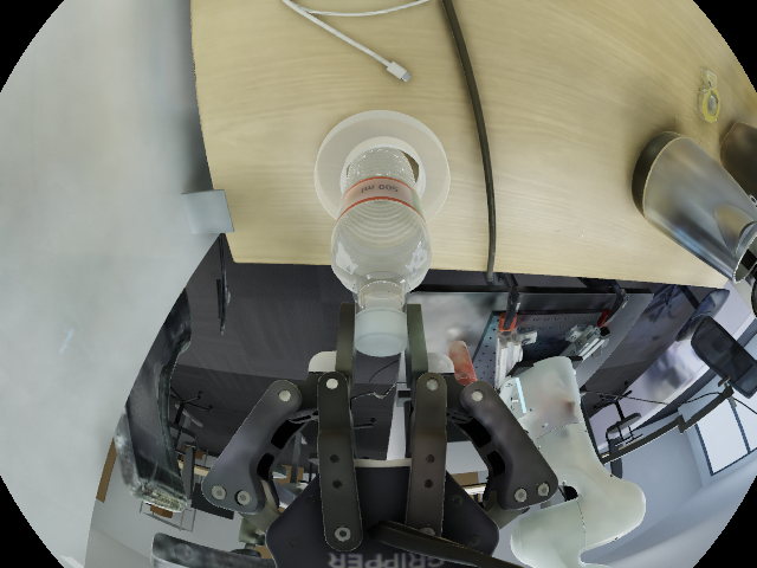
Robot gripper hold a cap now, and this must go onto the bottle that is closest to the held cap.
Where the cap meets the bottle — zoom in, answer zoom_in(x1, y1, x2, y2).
zoom_in(320, 280, 440, 400)
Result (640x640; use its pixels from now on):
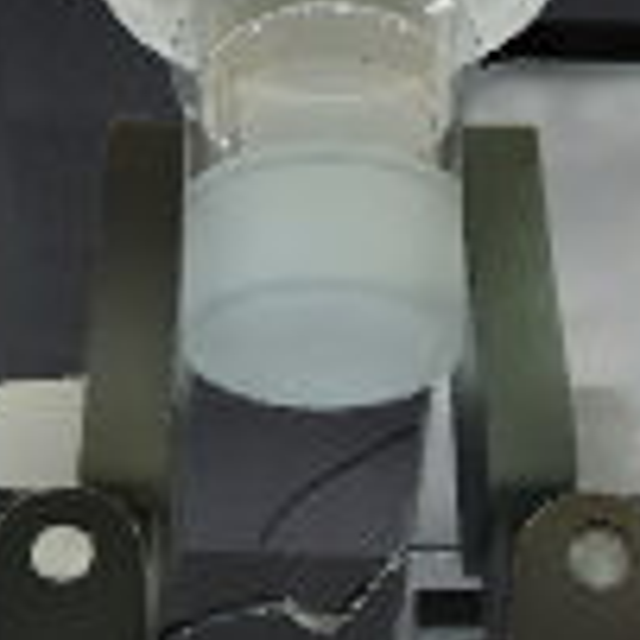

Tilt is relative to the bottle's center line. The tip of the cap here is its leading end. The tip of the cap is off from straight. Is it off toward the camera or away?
toward

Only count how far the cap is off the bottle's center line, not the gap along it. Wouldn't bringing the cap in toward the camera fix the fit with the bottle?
Yes

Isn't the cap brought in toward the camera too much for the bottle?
No

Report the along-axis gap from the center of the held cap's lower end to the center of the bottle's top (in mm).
6.1 mm

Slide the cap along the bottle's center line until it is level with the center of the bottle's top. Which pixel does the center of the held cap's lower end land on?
[324, 181]

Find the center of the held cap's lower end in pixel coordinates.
[324, 231]

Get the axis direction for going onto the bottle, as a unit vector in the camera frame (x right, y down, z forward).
[0.00, -0.68, 0.74]

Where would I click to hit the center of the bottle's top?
[326, 156]

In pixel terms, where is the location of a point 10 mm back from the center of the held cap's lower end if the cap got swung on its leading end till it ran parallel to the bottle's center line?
[325, 318]

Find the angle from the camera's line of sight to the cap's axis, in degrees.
57°

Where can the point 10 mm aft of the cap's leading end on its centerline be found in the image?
[324, 326]

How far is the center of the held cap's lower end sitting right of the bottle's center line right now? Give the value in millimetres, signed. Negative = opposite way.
-0.3

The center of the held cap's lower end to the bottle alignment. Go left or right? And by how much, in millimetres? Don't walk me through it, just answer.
Right, 0.3 mm

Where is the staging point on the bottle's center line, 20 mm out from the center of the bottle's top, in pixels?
[328, 330]

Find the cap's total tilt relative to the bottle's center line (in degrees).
7°
